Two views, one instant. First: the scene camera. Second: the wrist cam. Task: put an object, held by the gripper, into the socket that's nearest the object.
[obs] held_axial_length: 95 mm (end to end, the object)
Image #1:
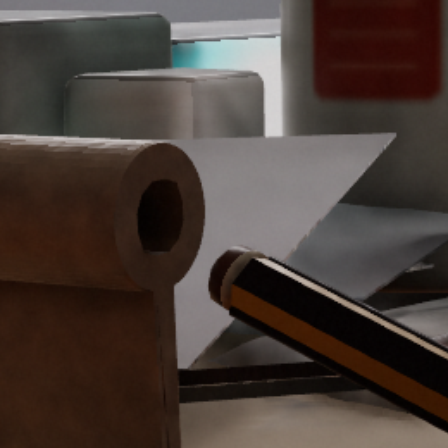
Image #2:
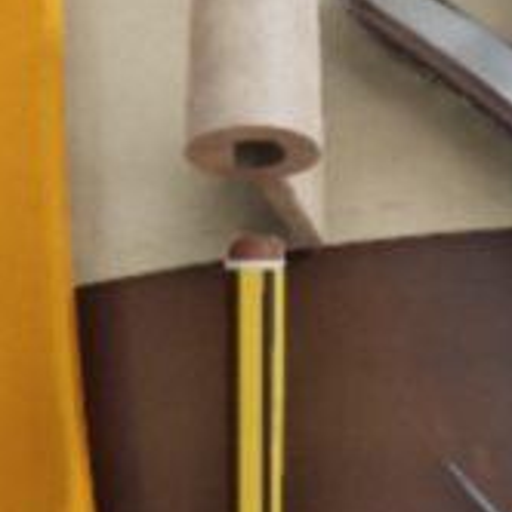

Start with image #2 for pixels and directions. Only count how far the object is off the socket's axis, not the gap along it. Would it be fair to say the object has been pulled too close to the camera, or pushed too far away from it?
pushed

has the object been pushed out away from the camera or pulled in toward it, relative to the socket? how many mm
pushed out away from the camera, 5.0 mm

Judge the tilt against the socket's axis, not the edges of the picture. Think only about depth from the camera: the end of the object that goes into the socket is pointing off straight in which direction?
Toward the camera

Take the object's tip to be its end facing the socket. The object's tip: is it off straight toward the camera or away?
Toward, by 19.1°.

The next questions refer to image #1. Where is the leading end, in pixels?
[223, 270]

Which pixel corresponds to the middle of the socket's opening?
[160, 217]

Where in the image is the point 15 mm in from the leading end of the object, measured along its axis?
[333, 329]

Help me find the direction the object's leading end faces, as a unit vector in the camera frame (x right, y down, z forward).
[-0.70, -0.40, 0.60]

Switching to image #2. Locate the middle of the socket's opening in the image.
[252, 154]

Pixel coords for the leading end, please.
[255, 235]

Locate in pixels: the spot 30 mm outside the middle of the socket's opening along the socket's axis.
[252, 410]

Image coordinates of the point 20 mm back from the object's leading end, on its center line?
[254, 399]

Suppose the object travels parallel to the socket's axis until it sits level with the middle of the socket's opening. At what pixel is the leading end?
[255, 172]

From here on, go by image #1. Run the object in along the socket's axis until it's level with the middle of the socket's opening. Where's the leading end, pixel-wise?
[157, 265]
